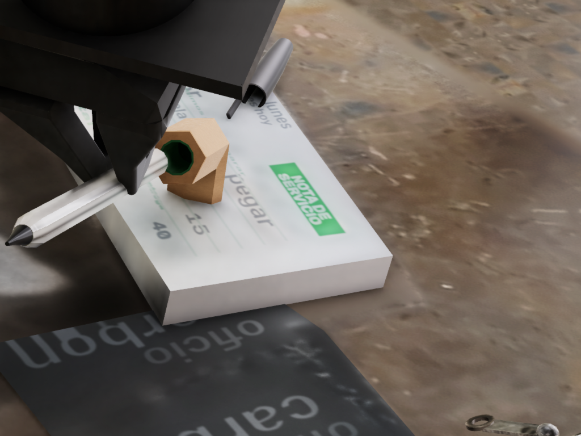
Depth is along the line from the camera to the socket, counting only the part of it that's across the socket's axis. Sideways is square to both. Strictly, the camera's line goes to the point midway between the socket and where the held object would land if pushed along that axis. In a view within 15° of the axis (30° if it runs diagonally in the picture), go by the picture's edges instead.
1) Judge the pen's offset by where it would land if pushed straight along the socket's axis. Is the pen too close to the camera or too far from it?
Too far
